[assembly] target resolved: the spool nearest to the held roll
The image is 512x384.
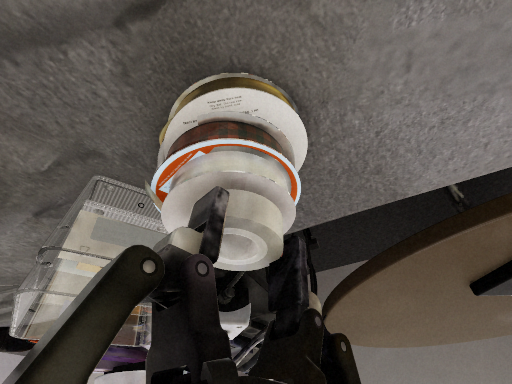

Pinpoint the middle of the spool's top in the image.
(230, 219)
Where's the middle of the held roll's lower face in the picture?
(237, 220)
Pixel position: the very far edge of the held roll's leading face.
(237, 245)
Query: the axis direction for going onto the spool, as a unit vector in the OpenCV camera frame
[-0.07, -0.75, 0.66]
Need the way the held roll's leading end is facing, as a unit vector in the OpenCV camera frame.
[0.06, -0.73, 0.68]
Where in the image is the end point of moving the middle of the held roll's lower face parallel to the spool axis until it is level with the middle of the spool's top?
(237, 211)
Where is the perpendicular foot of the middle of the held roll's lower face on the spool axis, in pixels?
(230, 228)
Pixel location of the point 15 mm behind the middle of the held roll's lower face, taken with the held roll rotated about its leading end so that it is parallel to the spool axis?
(238, 242)
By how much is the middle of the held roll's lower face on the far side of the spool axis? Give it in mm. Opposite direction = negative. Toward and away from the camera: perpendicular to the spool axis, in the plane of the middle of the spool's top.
-8.3
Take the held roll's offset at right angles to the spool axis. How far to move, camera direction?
8.3 mm away from the camera.
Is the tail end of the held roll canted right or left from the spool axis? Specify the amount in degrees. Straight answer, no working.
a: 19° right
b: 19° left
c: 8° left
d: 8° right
c
